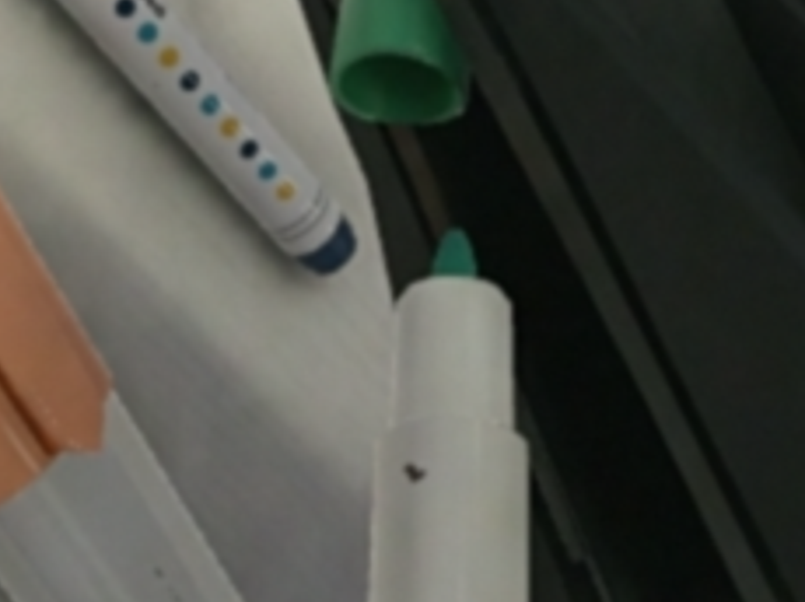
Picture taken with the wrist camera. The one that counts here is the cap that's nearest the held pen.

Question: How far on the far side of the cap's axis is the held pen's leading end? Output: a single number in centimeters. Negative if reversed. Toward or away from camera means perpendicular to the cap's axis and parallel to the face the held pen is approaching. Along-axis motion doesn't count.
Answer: 0.1
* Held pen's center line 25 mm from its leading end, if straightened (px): [424, 516]

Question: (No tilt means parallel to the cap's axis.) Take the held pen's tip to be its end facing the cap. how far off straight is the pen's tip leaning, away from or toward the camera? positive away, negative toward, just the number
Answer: -3°

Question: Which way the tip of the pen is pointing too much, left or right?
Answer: It points too much to the left.

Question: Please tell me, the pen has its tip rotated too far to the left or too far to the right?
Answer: Too far to the left.
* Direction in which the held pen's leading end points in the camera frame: [0.00, -0.91, 0.41]

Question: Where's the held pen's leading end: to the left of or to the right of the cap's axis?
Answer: Right

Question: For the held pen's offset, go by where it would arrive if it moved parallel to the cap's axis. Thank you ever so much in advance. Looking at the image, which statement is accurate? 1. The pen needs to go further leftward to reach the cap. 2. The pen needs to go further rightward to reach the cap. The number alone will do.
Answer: 1
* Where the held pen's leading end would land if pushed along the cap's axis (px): [468, 108]
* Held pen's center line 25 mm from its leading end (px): [449, 523]
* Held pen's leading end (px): [455, 230]
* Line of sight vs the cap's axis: 55°
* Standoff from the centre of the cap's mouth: 1.2 cm
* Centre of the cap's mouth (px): [396, 89]
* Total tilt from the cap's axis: 5°
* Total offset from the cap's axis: 0.7 cm
